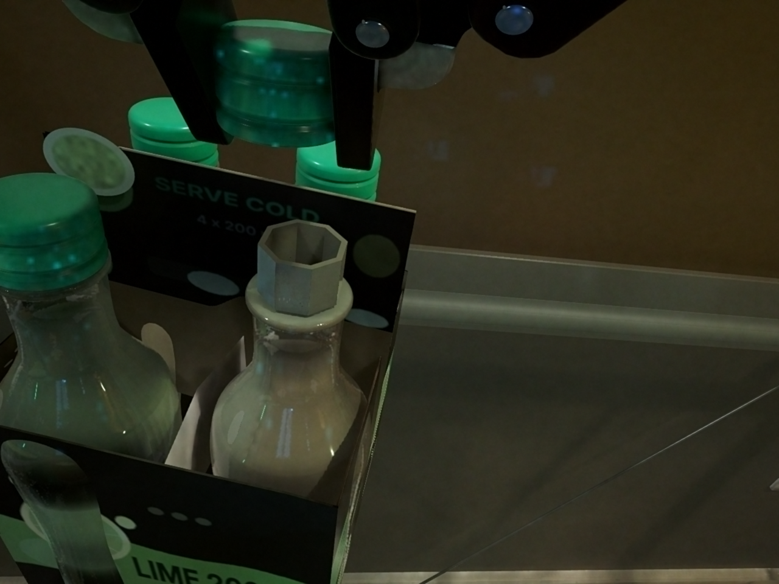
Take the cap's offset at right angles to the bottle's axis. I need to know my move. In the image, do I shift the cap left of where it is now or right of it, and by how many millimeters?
Right of it, 6 mm
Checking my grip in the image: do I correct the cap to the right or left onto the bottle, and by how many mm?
Right, 6 mm
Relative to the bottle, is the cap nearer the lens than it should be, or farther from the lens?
Farther
